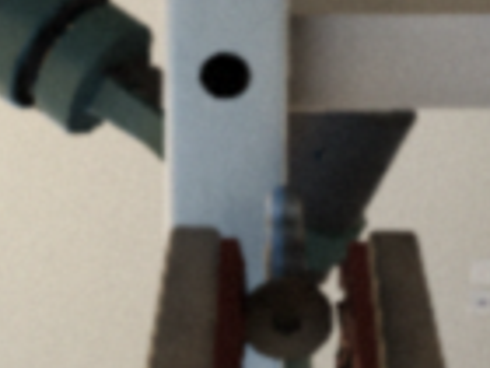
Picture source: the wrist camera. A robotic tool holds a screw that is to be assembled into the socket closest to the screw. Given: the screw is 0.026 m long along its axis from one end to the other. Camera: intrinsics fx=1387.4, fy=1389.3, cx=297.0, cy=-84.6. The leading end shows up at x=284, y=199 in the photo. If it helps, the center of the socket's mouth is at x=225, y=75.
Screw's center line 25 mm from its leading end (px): x=286, y=317
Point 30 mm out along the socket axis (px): x=219, y=194
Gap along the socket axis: 1.9 mm
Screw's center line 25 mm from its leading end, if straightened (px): x=289, y=312
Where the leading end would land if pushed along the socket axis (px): x=284, y=191
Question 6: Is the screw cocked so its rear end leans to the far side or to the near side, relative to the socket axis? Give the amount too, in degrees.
Far side, 1.4°
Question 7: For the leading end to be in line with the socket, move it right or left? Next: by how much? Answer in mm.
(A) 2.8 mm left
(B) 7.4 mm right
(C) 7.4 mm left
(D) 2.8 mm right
C
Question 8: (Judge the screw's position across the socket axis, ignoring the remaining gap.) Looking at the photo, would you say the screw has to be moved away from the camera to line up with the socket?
No
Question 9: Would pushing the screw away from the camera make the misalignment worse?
Yes
